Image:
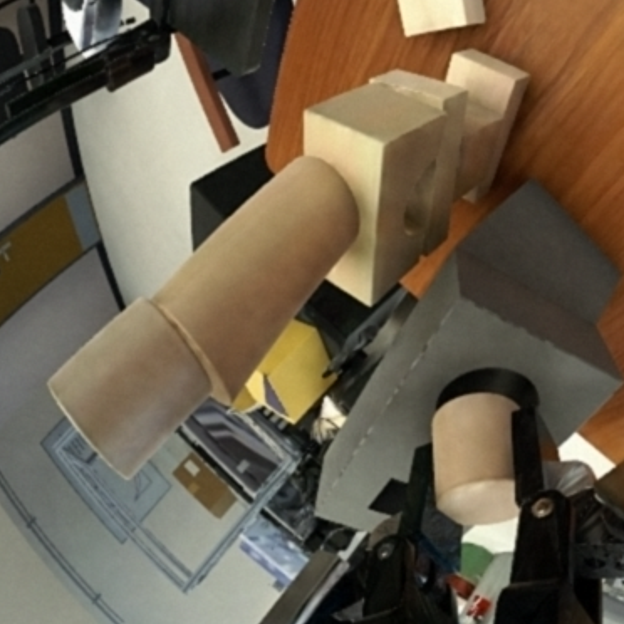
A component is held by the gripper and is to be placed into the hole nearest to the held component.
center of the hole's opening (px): (488, 408)
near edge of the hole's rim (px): (483, 368)
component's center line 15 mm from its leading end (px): (482, 461)
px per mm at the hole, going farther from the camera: 2.3
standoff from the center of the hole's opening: 2.7 mm
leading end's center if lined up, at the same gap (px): (488, 414)
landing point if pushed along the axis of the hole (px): (476, 415)
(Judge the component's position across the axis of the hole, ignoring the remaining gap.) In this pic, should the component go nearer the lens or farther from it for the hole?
Nearer
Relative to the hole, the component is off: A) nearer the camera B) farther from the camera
B
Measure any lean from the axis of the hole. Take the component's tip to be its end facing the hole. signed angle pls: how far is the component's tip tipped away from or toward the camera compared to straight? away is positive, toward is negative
-8°
